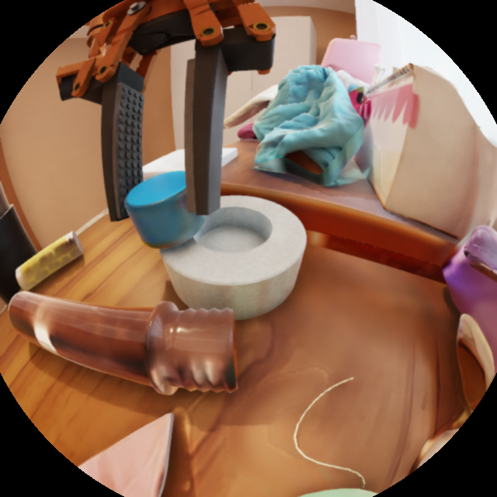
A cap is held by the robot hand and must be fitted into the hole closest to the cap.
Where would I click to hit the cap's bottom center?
[172, 224]
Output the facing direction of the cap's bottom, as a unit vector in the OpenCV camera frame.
[0.05, 0.70, 0.71]
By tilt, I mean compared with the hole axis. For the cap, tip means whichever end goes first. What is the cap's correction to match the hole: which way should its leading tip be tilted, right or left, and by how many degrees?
Left, 5 degrees
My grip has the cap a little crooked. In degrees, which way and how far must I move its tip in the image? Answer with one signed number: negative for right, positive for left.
5°
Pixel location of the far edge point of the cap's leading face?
[173, 207]
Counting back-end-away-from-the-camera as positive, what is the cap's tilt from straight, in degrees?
-4 degrees
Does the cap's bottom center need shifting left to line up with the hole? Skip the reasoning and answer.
No
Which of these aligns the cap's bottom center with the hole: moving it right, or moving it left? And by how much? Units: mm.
Right, 27.8 mm
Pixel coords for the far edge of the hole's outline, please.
[224, 207]
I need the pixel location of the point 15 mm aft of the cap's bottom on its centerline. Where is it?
[162, 197]
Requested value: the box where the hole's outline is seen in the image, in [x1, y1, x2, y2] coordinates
[192, 206, 272, 252]
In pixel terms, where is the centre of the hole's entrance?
[232, 225]
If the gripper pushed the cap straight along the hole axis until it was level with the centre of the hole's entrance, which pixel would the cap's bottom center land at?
[173, 229]
